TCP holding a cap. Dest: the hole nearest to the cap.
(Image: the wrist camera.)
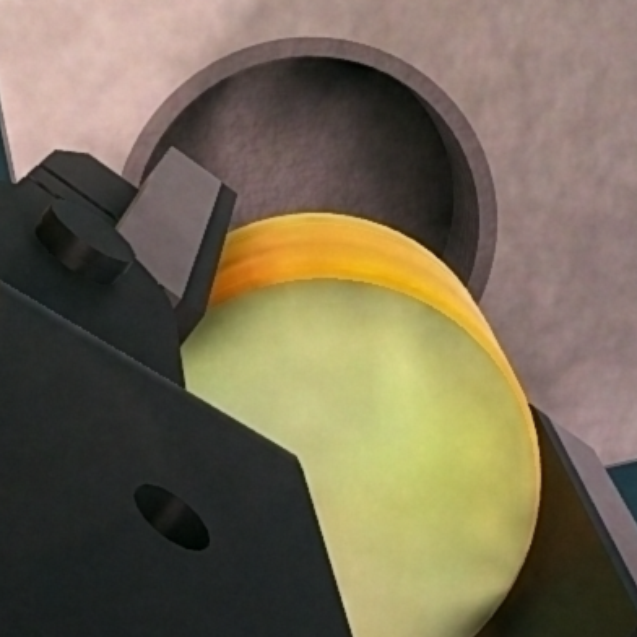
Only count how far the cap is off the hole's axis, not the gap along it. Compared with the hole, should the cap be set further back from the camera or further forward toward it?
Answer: Further forward
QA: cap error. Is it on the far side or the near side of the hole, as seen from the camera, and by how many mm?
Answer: Far side, 8.8 mm
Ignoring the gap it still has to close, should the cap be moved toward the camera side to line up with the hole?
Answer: Yes
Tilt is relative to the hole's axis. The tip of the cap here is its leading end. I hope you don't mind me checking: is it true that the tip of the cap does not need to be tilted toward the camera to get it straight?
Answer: No
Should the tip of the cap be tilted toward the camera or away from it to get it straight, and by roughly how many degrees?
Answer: Toward the camera, 2.3°
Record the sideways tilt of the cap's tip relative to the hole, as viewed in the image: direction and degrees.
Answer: Right, 3.5°
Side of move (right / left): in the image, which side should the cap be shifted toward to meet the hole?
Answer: Right
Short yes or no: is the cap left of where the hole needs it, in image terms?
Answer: Yes
